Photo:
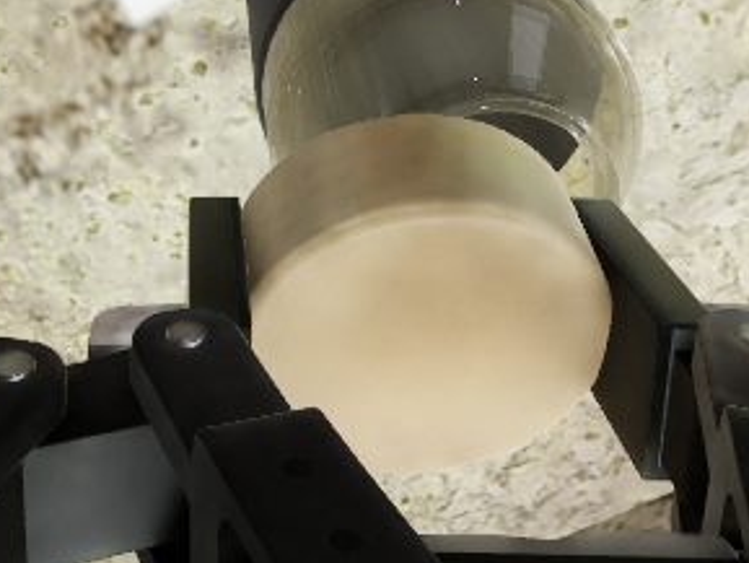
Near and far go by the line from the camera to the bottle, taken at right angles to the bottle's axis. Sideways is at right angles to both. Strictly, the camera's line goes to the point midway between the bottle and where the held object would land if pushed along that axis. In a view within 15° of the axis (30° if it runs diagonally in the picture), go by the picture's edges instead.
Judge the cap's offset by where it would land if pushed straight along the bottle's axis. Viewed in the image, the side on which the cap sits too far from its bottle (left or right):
Left
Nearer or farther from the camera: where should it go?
farther
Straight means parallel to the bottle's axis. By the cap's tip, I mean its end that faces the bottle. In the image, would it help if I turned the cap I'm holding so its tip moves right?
No
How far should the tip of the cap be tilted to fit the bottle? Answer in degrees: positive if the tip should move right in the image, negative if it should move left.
-2.9°
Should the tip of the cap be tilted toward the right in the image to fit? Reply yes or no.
no
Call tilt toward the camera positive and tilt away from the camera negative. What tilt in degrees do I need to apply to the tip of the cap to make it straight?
-8.9°
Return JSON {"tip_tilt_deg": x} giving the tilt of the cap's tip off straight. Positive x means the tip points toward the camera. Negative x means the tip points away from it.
{"tip_tilt_deg": 8.9}
